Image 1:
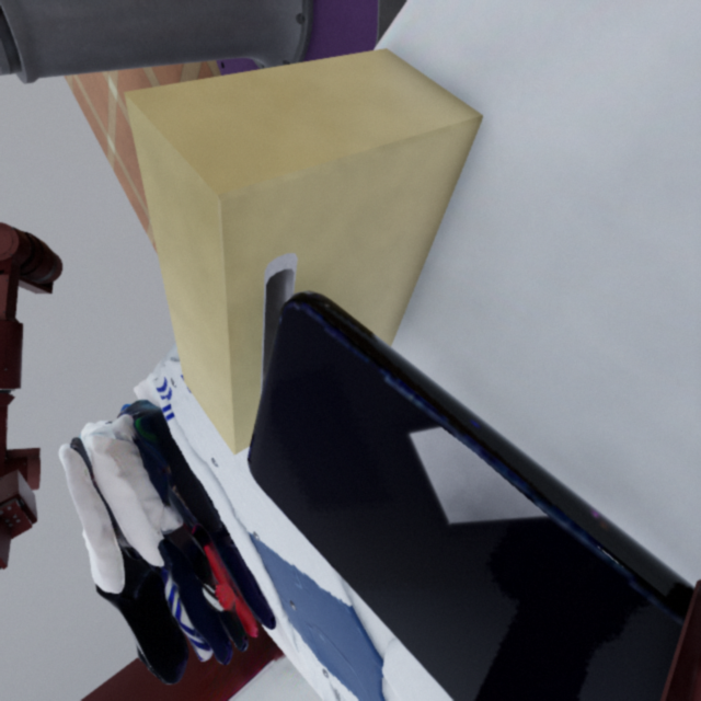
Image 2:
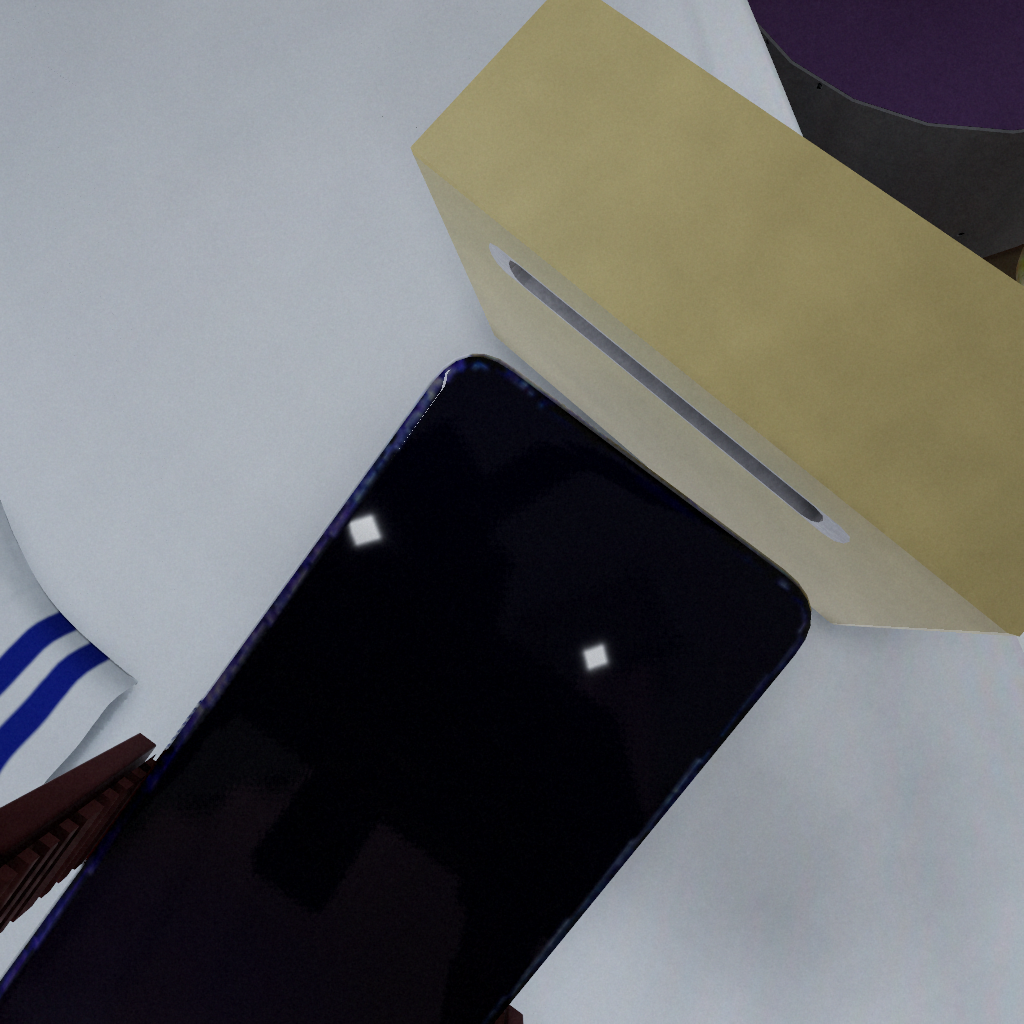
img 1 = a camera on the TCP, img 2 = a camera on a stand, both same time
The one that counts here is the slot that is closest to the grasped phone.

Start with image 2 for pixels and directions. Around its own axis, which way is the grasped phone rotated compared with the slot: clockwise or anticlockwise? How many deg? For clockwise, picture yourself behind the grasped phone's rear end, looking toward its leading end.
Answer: clockwise, 13°

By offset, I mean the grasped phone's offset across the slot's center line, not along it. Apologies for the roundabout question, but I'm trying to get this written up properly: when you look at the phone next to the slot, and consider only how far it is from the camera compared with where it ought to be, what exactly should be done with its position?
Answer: Move it farther from the camera

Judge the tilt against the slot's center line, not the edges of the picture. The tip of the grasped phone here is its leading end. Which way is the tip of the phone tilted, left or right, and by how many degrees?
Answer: Left, 5 degrees

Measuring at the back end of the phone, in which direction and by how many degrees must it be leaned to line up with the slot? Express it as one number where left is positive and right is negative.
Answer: +5°

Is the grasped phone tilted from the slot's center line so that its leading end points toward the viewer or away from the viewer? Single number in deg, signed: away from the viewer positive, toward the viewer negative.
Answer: -5

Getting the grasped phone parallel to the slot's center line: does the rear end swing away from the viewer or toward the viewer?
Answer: toward

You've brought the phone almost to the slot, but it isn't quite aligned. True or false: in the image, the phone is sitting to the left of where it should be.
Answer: False

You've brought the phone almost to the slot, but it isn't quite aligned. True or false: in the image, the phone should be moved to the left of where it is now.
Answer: True

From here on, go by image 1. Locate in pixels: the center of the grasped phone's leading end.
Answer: (267, 387)

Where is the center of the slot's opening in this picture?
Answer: (274, 354)

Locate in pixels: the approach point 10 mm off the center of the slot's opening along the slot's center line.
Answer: (292, 376)

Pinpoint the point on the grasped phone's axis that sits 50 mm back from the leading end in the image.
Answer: (402, 516)

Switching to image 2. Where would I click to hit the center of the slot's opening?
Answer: (655, 386)

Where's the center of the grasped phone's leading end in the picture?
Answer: (650, 469)

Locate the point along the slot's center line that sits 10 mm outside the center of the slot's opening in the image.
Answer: (618, 425)

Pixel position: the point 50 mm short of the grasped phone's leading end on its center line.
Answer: (469, 705)

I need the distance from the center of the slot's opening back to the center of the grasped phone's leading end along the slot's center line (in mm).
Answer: 14.7 mm

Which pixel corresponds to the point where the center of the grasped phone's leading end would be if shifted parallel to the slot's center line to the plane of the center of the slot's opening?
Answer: (711, 403)

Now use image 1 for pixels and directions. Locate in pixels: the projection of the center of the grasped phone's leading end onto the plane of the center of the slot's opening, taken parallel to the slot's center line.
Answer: (240, 351)

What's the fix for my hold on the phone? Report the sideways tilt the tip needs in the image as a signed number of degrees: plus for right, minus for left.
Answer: 7°

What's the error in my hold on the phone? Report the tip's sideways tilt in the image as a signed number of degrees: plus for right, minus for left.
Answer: -7°

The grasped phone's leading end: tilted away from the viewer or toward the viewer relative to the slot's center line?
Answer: away

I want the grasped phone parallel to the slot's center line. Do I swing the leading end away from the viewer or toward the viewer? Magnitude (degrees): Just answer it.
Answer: toward, 2°
